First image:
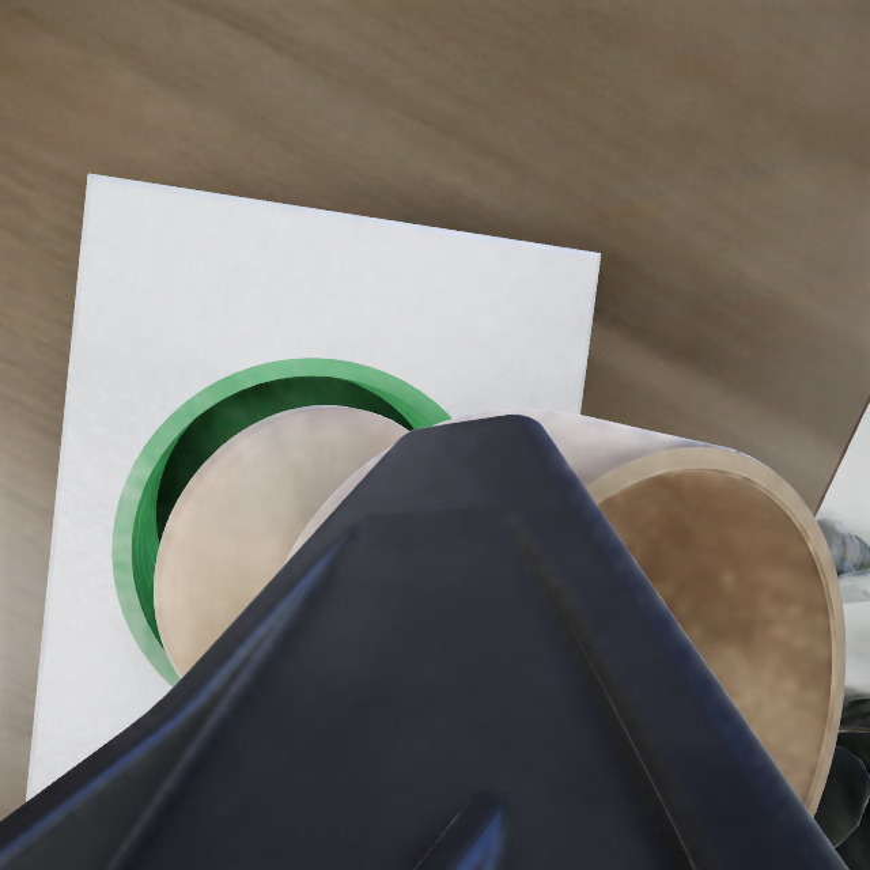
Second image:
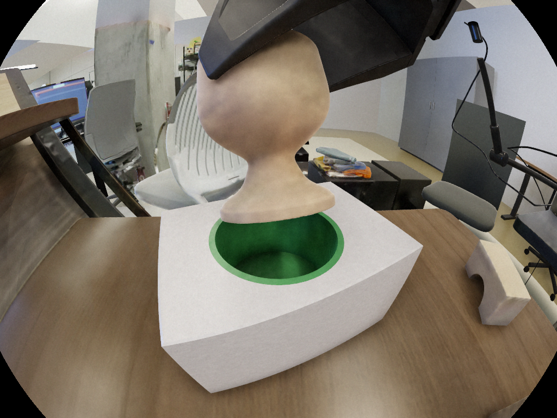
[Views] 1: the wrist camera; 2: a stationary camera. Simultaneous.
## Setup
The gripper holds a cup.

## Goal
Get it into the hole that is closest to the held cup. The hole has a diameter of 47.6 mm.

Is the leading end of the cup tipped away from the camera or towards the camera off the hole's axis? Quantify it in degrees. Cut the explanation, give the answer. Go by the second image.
22° towards

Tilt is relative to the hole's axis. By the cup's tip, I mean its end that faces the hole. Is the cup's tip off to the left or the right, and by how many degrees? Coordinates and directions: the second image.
The right, 9°

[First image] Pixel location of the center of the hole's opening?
[314, 549]

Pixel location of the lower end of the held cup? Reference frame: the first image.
[316, 567]

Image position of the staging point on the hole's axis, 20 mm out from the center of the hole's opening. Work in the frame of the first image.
[324, 584]

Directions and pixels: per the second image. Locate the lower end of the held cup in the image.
[277, 210]

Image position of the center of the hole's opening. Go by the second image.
[276, 232]

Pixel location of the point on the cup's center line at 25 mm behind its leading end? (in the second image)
[268, 140]

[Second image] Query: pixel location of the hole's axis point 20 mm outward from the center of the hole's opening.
[277, 184]

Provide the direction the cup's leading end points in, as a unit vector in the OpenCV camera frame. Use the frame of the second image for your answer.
[0.13, 0.98, 0.14]

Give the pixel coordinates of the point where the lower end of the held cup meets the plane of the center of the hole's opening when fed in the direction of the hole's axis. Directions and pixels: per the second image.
[277, 232]

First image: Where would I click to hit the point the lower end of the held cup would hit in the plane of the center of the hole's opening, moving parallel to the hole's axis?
[311, 551]

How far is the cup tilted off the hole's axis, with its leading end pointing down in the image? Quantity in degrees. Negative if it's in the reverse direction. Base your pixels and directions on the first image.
-3

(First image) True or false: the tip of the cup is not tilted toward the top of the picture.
False
